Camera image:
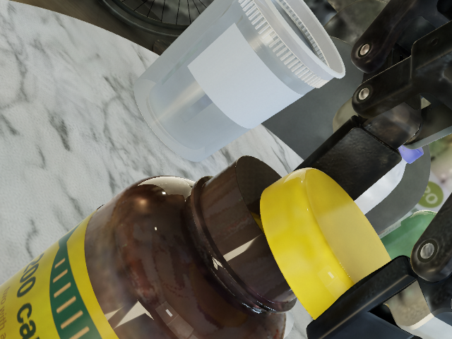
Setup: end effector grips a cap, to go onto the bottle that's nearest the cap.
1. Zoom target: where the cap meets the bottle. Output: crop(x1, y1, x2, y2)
crop(120, 69, 390, 339)
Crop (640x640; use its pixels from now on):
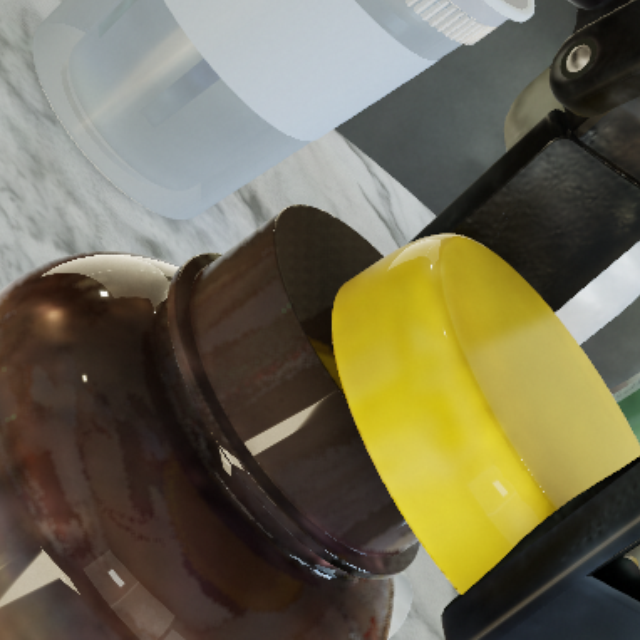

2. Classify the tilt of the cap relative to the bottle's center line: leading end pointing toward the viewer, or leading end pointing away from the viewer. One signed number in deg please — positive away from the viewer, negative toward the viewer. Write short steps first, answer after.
Leading end at (466, 466)
10 mm back along its center line: (530, 428)
If it were straight, that would be at (528, 426)
The difference has a component of 0.4 px away from the viewer
At about 2.44 px/mm, that's 0.4 / 2.44 = 0.2 mm
Its back end leans asin(0.2 / 10) = 1° that way, so its leading end points toward the viewer
Answer: -1

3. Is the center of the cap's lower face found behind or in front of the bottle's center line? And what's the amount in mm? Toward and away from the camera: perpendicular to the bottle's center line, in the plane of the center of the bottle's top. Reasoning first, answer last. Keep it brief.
Leading end at (466, 466), bottle at (390, 347)
Gap along the axis ≈ 5.9 mm
Pushed straight on, it lands at (430, 490)
Its miss has a component of 47.5 px toward the viewer
Scale that way ≈ 2.62 px/mm
Offset = 47.5 / 2.62 = 18.1 mm
Answer: In front, 18.1 mm

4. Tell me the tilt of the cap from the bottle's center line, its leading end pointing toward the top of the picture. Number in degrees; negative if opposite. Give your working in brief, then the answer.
Leading end at (466, 466)
10 mm back along its center line: (530, 428)
If it were straight, that would be at (528, 426)
The difference has a component of 3.0 px toward the bottom of the picture
At about 8.02 px/mm, that's 3.0 / 8.02 = 0.4 mm
Its back end leans asin(0.4 / 10) = 2° that way, so its leading end points toward the top of the picture
Answer: 2

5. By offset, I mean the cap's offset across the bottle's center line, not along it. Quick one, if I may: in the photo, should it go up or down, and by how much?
Up, 18.8 mm
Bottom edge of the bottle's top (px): (491, 495)
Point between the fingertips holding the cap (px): (438, 499)
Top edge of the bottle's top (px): (291, 202)
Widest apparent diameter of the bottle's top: 355 px
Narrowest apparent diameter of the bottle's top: 120 px
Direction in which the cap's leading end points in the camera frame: [-0.77, 0.53, 0.36]
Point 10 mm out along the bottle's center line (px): (445, 308)
